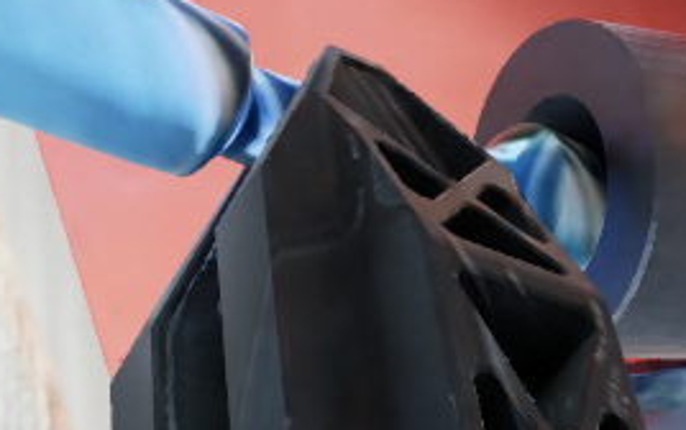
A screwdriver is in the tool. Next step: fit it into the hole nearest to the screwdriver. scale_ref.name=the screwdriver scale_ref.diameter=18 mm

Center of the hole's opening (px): [552, 185]
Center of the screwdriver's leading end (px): [547, 226]
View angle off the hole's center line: 56°
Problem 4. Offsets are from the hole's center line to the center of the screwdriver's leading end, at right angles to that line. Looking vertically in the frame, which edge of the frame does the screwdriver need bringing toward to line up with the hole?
The top edge
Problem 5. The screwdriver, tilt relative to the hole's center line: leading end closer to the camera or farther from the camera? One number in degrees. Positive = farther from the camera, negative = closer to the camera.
3
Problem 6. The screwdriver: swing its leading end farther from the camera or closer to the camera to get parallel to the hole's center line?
Closer
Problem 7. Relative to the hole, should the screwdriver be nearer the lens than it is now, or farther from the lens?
Farther
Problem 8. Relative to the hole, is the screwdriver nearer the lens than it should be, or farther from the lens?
Nearer
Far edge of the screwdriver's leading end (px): [497, 220]
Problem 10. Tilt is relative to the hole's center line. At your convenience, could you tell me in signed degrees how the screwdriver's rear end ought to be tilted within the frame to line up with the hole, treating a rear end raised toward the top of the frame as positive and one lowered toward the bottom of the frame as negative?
-14°
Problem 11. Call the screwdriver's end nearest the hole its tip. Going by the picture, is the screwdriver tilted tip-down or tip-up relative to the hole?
tip-down
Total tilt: 14°
